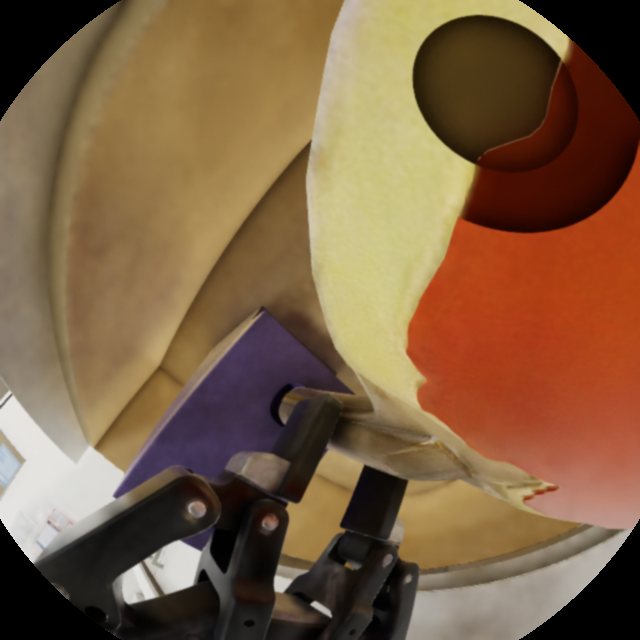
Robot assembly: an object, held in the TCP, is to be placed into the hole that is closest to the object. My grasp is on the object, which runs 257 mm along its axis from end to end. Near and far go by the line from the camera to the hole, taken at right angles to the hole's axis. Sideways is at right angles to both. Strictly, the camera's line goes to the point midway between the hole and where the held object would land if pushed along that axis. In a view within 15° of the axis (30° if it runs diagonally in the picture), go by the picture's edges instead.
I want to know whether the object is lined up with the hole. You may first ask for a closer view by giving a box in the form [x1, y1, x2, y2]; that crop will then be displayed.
[180, 330, 490, 640]
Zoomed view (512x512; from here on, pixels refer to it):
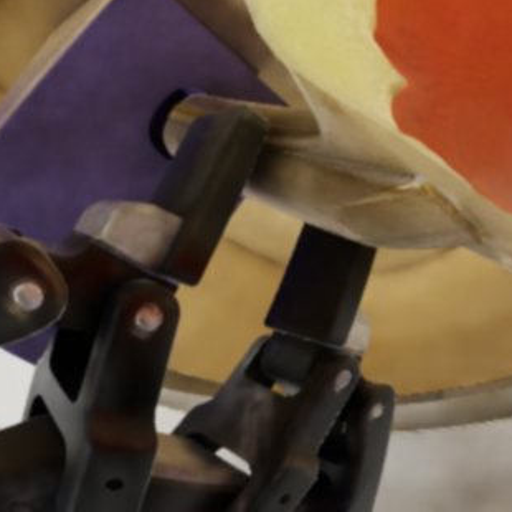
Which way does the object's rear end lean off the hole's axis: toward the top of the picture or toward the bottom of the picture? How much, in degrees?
up, 1.7°
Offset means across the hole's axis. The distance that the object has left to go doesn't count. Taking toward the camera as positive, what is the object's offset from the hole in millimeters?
1.7 mm
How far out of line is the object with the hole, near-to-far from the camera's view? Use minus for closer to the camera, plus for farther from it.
-1.7 mm
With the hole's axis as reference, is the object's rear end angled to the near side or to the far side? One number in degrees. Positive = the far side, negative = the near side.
0.1
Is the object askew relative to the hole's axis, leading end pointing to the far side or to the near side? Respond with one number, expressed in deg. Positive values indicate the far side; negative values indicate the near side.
-0.1
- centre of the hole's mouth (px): (196, 133)
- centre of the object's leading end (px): (206, 138)
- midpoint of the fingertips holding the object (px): (297, 164)
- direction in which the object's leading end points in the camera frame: [-0.46, 0.18, 0.87]
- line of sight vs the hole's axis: 24.1°
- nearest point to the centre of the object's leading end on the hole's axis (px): (210, 140)
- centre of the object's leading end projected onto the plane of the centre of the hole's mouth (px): (192, 132)
